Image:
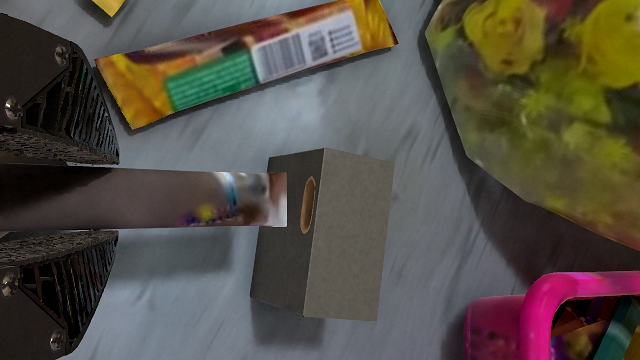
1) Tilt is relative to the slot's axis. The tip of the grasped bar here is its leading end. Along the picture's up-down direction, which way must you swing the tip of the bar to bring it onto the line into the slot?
Downward

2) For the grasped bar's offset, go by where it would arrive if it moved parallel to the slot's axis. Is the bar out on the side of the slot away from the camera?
No

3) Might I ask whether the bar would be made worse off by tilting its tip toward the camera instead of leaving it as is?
No

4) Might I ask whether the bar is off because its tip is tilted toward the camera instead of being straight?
No
